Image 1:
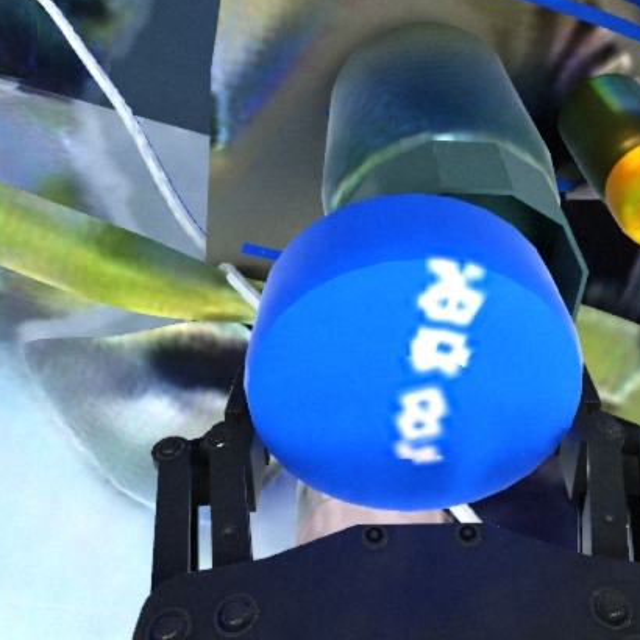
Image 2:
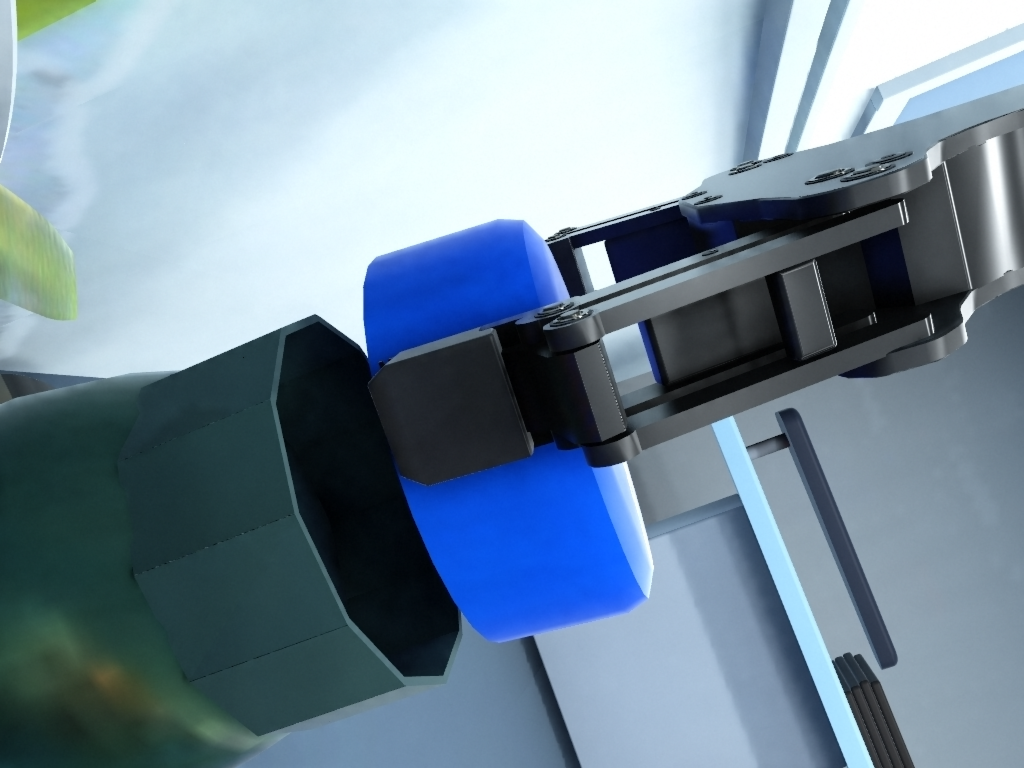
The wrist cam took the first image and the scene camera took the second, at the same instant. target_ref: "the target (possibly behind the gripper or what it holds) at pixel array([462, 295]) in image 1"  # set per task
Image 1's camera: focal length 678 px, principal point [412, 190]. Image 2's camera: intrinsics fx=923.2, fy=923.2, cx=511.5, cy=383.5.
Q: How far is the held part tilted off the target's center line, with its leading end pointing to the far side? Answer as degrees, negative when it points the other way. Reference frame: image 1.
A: 5

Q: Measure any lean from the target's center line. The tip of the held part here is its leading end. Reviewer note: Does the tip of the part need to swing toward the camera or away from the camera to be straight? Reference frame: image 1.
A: The tip needs to swing 5° toward the camera.

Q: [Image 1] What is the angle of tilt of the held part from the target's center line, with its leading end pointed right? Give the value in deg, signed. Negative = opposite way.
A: 1

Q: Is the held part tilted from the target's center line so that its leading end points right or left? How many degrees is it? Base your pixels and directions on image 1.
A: 1° right

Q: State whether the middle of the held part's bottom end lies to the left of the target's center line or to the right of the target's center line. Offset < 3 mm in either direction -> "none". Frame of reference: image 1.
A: left

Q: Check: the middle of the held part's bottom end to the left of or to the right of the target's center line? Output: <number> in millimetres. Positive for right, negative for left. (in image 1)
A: -15

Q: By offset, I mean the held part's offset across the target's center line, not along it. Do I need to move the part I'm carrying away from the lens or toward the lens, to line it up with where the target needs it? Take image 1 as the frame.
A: I need to move it away from the lens.

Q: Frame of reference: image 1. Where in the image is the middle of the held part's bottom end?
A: [409, 323]

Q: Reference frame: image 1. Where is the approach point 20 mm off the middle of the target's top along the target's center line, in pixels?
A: [473, 348]

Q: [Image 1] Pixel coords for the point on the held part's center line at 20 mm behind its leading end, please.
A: [412, 378]

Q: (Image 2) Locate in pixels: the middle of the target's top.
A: [380, 494]

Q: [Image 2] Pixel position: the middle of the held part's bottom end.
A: [445, 445]

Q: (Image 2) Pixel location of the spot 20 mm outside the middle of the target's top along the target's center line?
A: [485, 453]

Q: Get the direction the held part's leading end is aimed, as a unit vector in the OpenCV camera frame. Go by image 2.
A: [-0.94, 0.30, 0.13]

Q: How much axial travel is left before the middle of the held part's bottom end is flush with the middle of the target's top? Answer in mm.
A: 10 mm

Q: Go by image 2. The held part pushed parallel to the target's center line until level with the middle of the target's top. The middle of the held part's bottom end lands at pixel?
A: [396, 464]

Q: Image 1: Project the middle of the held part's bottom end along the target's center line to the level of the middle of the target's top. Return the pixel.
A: [406, 297]
